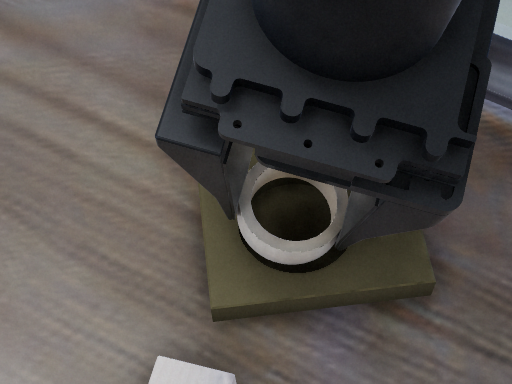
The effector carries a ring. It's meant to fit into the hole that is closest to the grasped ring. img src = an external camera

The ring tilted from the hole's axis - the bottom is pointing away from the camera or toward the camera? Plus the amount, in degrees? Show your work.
Bottom at (289, 215)
10 mm back along its center line: (292, 205)
If it were straight, that would be at (290, 201)
The difference has a component of 3.2 px toward the camera
At about 2.23 px/mm, that's 3.2 / 2.23 = 1.4 mm
Its top leans asin(1.4 / 10) = 8° that way, so its bottom points away from the camera
Final answer: 8° away
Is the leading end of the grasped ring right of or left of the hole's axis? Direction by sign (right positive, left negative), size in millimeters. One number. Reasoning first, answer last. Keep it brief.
Bottom at (289, 215), hole at (296, 220)
Gap along the axis ≈ 4.1 mm
Pushed straight in, it lands at (289, 220)
Its miss has a component of 6.6 px left
Scale that way ≈ 2.51 px/mm
Offset = 6.6 / 2.51 = 2.6 mm
Final answer: -2.6
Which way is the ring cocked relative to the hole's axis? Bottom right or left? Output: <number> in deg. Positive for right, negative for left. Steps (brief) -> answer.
Bottom at (289, 215)
10 mm back along its center line: (292, 205)
If it were straight, that would be at (290, 201)
The difference has a component of 2.6 px right
At about 2.61 px/mm, that's 2.6 / 2.61 = 1.0 mm
Its top leans asin(1.0 / 10) = 6° that way, so its bottom points left
Final answer: -6
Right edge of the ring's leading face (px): (342, 219)
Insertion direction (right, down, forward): [0.02, 0.53, 0.85]
